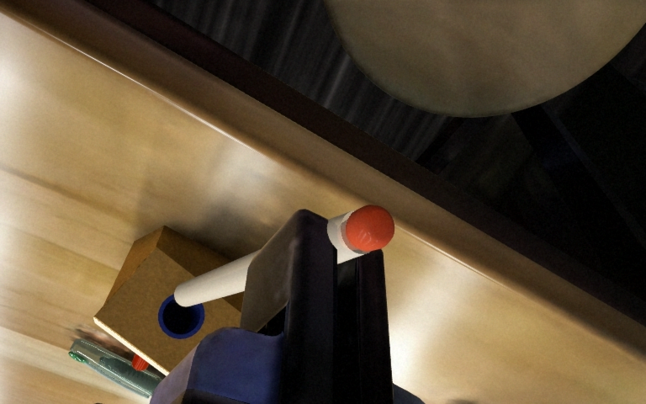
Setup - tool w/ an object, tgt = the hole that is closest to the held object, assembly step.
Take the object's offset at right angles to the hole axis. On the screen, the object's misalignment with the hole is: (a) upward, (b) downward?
(a) upward

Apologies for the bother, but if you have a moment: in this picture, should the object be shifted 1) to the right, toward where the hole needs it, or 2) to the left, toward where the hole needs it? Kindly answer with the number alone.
1

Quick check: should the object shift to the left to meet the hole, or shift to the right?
It should shift to the right.

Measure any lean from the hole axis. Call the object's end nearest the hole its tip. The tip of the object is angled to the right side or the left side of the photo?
It is angled to the left side.

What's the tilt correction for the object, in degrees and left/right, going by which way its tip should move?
8° right

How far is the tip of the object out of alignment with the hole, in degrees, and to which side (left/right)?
8 degrees, left
